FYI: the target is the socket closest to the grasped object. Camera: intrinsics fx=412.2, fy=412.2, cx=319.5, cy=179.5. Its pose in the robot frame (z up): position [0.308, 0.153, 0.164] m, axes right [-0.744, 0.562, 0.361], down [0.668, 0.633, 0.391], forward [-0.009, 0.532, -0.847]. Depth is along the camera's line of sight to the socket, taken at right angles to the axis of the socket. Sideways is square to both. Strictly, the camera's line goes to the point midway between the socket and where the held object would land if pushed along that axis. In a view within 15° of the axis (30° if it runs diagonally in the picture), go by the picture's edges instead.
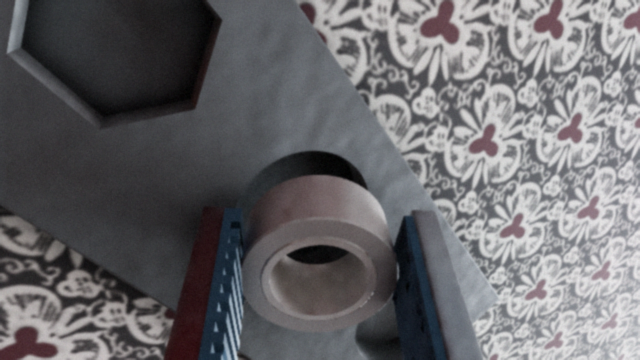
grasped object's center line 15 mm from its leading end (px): (318, 271)
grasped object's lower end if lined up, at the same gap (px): (314, 233)

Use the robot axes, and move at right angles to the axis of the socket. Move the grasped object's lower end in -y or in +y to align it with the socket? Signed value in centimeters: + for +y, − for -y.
-0.04

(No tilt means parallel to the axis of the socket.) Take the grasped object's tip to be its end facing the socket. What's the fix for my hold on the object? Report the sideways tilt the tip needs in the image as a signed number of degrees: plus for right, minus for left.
-20°

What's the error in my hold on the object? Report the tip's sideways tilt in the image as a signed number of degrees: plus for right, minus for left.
20°

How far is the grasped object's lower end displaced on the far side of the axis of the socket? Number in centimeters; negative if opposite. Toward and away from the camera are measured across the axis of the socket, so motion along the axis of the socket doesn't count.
0.03
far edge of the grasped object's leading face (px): (346, 276)
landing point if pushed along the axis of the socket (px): (306, 219)
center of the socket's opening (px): (305, 219)

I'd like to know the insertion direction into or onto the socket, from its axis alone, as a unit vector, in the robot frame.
[0.00, 0.00, -1.00]
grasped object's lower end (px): (316, 233)

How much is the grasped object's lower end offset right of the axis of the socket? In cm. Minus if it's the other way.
0.05

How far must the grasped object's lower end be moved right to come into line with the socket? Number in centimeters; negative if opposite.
-0.05

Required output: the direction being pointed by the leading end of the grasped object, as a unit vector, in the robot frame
[-0.34, 0.08, -0.94]
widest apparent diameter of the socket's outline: 146 px
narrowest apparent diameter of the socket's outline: 119 px
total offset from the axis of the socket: 0.06 cm
